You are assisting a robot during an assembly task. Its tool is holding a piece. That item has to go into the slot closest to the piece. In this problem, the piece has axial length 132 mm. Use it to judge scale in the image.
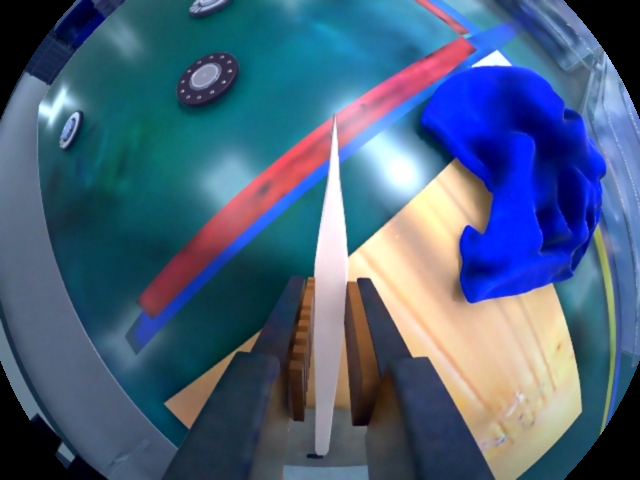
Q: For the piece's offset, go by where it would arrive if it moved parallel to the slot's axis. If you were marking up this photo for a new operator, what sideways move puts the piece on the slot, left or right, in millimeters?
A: Left, 2.8 mm

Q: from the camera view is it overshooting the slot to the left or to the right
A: to the right
